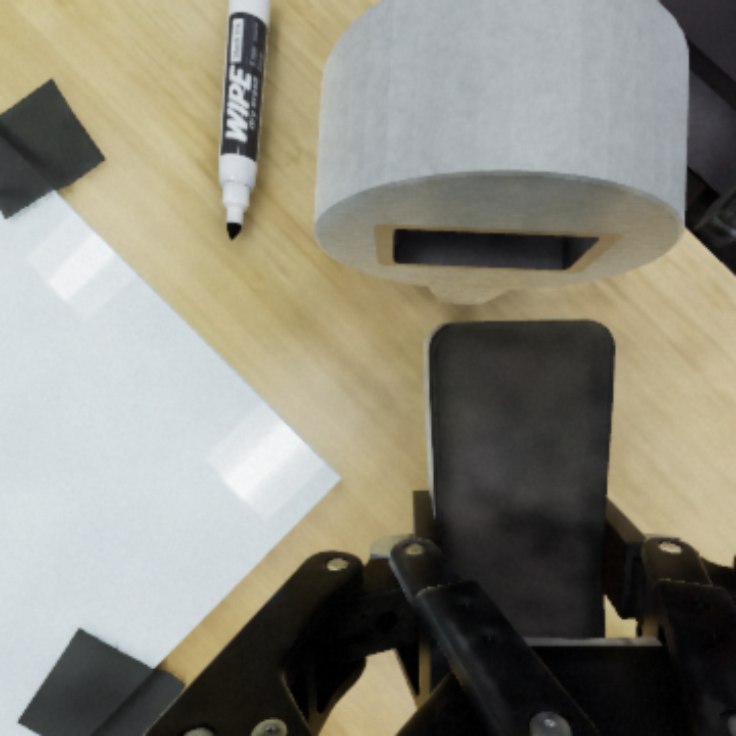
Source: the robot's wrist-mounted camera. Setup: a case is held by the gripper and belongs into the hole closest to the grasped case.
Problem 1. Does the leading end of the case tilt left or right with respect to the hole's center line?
Left
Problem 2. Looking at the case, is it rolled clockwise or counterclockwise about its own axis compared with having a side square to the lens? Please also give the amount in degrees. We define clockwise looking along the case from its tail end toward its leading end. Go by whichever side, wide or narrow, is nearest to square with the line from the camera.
11° clockwise
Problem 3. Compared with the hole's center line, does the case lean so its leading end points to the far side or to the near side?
Near side
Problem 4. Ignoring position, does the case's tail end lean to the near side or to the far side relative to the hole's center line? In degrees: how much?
8° to the far side
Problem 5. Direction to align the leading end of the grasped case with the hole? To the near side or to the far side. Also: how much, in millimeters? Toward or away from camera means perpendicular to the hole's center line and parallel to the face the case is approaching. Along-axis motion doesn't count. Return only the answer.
0.2 mm to the far side
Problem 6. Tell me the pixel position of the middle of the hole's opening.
(487, 252)
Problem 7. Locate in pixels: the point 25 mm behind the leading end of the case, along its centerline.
(512, 402)
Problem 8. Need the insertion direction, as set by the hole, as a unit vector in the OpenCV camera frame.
[0.05, -1.00, 0.04]
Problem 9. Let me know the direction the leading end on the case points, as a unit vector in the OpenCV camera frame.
[-0.01, -1.00, -0.09]
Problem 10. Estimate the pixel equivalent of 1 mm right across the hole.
3.3
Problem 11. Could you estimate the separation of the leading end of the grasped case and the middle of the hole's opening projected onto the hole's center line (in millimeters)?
20.4
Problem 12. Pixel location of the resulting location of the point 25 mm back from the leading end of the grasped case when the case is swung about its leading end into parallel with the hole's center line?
(509, 402)
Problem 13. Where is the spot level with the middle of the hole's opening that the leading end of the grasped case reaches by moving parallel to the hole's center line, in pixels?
(515, 251)
